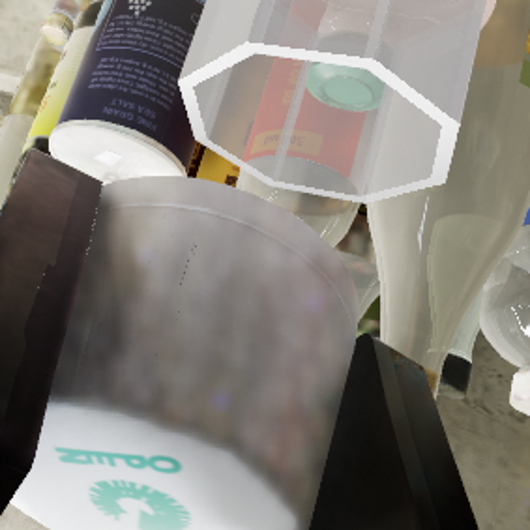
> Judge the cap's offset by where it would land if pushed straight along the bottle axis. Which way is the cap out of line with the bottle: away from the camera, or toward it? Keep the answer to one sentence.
It is out of line away from the camera.
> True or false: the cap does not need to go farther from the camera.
True
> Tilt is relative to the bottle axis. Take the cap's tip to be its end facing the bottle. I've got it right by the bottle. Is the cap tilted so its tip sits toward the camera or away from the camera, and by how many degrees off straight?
Tip away from the camera, 21°
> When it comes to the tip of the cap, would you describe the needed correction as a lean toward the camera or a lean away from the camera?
Toward
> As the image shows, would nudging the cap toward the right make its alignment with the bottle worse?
No
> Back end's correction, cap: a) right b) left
b
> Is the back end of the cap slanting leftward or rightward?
It slants rightward.
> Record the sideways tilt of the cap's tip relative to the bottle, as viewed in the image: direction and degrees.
Left, 2°
